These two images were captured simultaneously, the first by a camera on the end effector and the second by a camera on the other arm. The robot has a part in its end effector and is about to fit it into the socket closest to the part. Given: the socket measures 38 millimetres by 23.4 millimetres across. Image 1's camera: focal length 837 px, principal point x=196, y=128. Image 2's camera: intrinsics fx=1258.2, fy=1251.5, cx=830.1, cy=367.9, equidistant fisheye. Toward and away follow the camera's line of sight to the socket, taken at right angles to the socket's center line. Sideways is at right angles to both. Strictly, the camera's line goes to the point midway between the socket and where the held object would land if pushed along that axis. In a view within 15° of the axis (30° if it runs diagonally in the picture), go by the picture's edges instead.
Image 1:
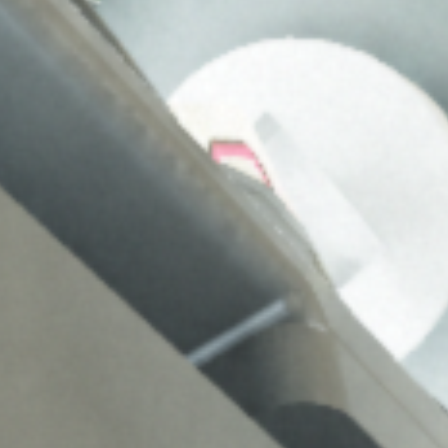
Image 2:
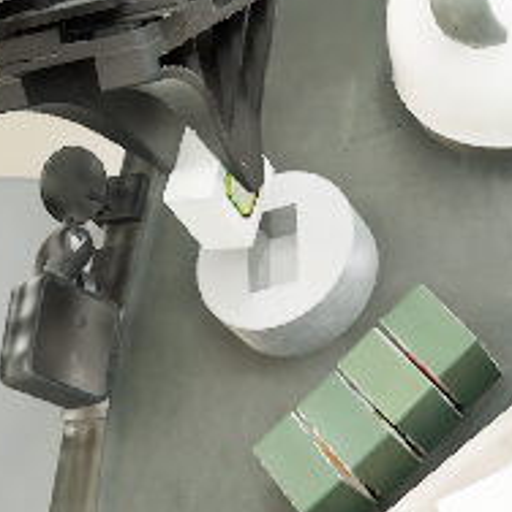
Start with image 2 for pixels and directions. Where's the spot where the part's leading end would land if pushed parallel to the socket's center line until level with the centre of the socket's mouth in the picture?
x=272, y=246

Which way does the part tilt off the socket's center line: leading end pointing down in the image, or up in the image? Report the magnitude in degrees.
Down, 3 degrees

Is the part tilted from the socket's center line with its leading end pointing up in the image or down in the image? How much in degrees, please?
Down, 3 degrees

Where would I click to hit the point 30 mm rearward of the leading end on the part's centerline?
x=207, y=166

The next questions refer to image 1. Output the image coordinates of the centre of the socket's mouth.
x=285, y=213

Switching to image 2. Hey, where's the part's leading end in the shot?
x=240, y=209

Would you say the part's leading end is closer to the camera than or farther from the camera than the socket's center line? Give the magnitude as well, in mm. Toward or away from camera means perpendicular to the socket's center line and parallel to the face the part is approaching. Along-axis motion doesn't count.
0 mm

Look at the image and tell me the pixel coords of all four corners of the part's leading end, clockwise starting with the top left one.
x=229, y=173, x=273, y=170, x=251, y=248, x=206, y=250

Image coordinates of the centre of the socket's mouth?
x=272, y=247

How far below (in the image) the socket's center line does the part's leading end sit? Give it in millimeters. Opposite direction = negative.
0

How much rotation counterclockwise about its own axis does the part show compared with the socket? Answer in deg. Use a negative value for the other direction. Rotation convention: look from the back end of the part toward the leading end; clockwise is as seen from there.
-14

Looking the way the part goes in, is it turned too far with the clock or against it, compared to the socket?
With it

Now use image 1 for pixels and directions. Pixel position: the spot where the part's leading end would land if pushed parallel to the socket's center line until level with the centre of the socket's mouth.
x=286, y=215

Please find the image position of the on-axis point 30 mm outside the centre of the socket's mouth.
x=237, y=221

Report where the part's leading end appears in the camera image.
x=237, y=224

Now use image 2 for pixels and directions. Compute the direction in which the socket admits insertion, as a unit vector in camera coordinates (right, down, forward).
[0.05, 0.38, 0.92]

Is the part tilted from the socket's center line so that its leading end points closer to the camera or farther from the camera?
Closer

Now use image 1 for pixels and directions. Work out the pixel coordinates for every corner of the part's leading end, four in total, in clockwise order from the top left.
x=143, y=160, x=240, y=103, x=339, y=295, x=234, y=344
